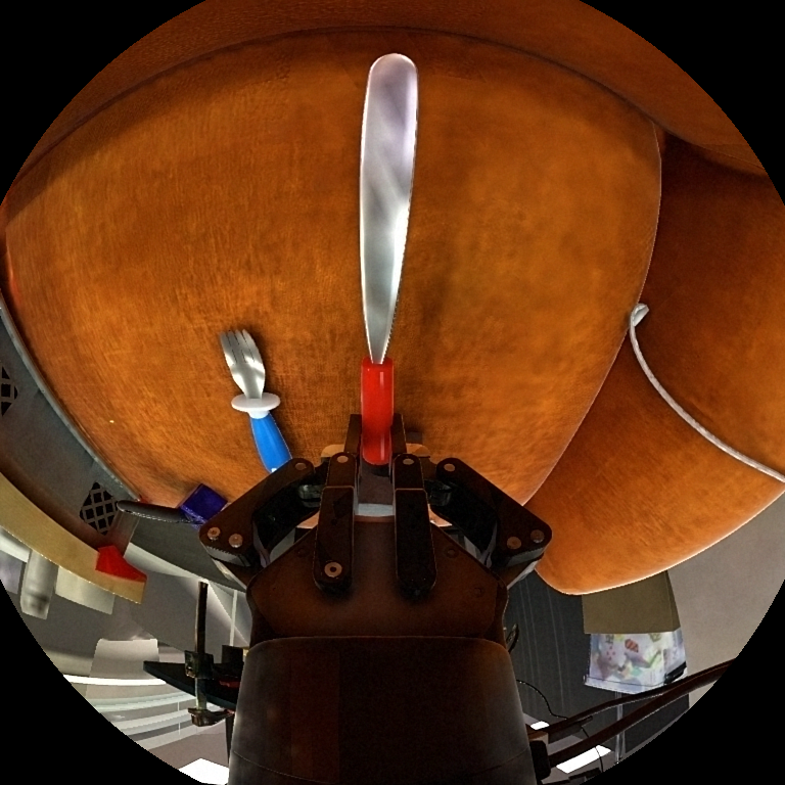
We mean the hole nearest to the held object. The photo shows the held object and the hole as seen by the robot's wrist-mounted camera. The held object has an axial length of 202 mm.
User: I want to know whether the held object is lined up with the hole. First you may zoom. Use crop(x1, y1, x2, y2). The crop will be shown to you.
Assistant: crop(320, 370, 440, 490)
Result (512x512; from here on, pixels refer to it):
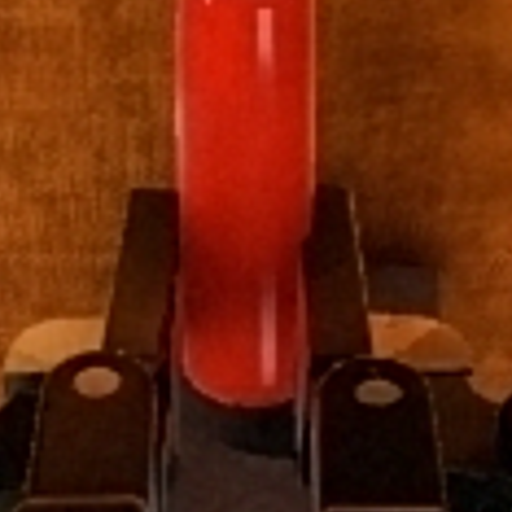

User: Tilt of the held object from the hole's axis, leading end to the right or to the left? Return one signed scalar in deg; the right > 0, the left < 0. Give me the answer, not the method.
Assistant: -0.7

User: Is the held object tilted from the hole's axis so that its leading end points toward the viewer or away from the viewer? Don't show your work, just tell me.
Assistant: Toward

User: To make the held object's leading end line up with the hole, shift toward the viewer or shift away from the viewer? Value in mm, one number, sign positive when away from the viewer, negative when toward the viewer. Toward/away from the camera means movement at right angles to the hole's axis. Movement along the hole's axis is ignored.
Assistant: -4.4

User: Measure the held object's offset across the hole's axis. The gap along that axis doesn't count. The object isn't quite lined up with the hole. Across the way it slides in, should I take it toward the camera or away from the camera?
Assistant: toward

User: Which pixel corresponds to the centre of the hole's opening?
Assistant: (276, 423)

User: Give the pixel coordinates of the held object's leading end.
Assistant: (246, 390)

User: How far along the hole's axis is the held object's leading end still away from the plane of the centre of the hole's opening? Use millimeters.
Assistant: 2.3 mm

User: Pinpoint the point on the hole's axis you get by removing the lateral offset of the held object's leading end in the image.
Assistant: (277, 415)

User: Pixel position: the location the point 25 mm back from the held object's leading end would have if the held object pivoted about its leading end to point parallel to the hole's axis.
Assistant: (244, 295)

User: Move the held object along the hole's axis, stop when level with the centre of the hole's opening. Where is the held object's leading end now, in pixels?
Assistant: (246, 398)

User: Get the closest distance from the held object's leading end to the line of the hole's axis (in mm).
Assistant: 6.3
